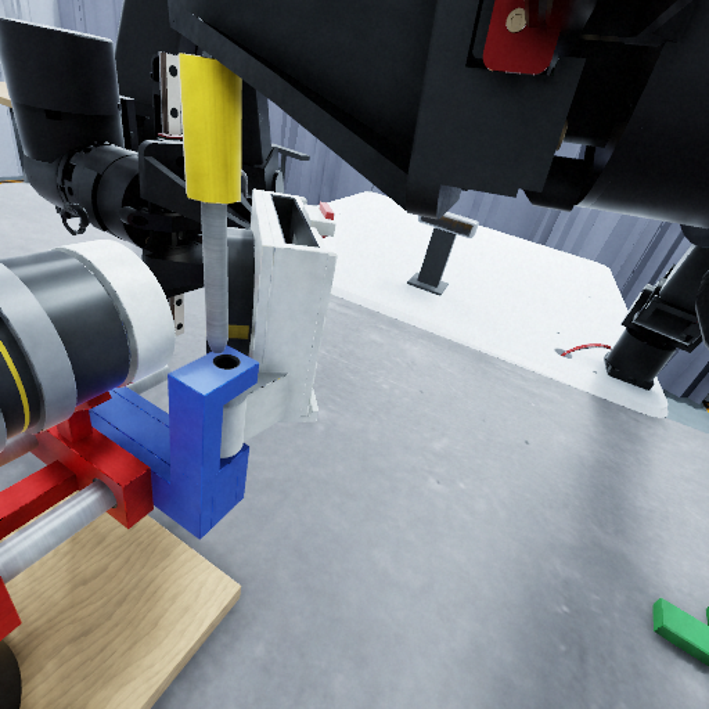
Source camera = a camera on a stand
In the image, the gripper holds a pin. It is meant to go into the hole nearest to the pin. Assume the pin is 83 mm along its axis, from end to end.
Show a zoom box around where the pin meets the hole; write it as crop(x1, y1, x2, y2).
crop(150, 250, 290, 390)
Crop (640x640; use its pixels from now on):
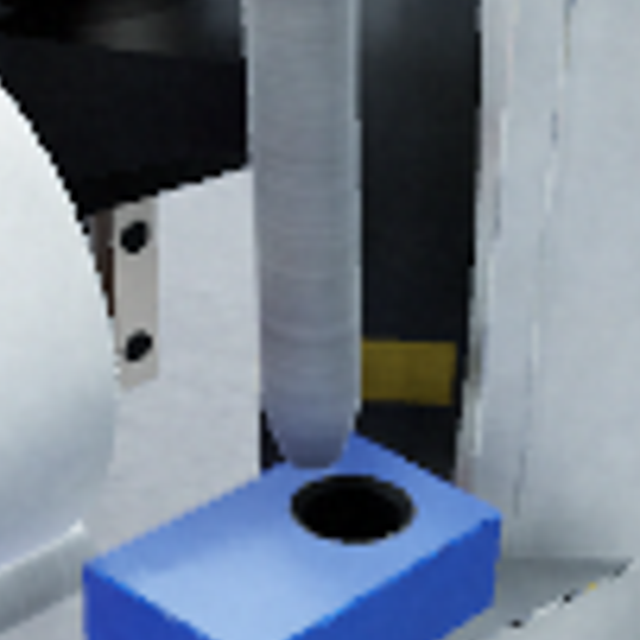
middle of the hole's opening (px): [353, 508]
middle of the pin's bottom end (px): [312, 459]
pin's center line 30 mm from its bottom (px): [302, 81]
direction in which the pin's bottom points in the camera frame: [-0.15, 0.84, 0.52]
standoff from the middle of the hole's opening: 3 mm
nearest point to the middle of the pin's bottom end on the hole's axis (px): [355, 479]
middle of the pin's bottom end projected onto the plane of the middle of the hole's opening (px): [311, 488]
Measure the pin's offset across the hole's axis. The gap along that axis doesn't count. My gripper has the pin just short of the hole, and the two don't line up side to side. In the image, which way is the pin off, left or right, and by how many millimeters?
Left, 3 mm
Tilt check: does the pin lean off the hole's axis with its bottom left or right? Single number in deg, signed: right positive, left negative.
+3
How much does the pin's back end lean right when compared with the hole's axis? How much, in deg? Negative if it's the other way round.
-3
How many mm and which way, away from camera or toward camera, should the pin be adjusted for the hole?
3 mm toward the camera.
